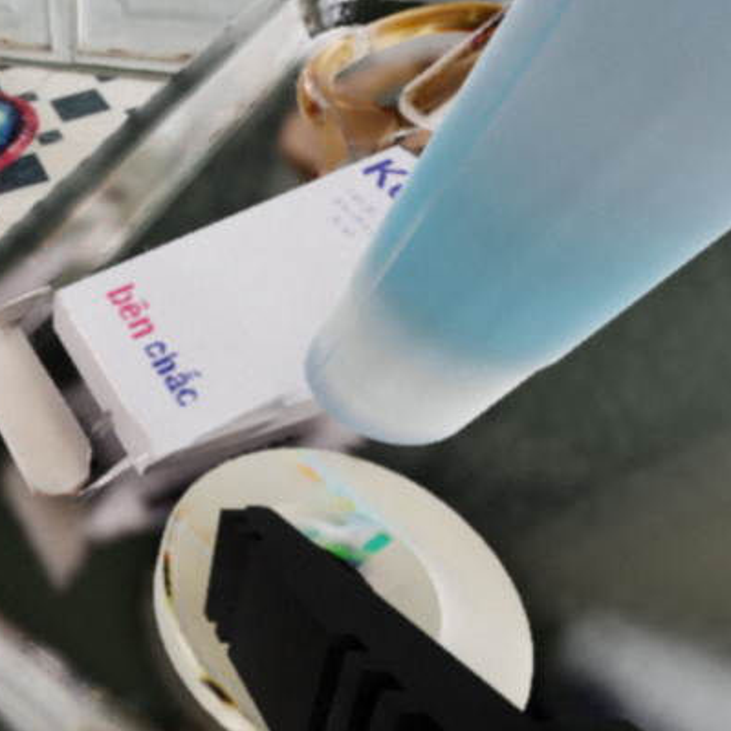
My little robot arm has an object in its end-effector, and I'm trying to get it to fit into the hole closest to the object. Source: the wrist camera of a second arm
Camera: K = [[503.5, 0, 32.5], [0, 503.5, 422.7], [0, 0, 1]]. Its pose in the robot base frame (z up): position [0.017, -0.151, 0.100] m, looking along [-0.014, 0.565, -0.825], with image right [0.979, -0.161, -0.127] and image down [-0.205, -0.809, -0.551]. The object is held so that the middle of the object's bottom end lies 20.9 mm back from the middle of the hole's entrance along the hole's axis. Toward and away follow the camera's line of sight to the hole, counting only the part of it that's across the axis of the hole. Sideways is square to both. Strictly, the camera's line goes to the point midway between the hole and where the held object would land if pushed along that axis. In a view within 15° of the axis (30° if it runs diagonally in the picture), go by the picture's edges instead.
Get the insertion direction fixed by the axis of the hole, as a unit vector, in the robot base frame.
[0.00, 0.00, -1.00]
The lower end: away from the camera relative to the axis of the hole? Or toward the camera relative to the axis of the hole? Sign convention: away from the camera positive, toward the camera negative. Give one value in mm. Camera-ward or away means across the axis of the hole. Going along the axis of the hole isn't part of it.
19
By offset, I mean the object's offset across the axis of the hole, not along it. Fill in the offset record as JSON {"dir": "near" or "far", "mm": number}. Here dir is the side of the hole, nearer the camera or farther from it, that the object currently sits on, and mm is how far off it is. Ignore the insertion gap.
{"dir": "far", "mm": 19}
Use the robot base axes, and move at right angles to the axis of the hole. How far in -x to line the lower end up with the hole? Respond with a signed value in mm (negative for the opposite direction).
10
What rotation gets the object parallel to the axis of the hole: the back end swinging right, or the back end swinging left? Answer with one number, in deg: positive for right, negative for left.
-4
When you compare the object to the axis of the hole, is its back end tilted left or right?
Right
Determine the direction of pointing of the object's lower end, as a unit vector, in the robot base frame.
[-0.03, 0.06, -1.00]
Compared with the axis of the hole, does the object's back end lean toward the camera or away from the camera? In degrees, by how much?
0°
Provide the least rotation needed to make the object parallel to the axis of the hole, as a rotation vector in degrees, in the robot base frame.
[-4, -2, 0]
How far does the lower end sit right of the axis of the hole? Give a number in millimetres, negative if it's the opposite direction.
-12
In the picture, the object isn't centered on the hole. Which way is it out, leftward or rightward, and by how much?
Leftward, 12 mm
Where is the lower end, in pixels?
[386, 376]
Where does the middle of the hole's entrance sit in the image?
[331, 584]
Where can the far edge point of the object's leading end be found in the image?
[428, 333]
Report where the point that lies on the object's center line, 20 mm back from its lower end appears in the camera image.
[489, 261]
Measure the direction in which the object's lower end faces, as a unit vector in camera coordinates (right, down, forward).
[0.08, 0.50, 0.86]
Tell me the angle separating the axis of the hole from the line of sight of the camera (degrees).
27
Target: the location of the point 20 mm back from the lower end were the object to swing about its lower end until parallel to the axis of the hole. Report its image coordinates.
[474, 254]
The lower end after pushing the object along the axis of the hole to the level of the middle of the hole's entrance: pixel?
[331, 453]
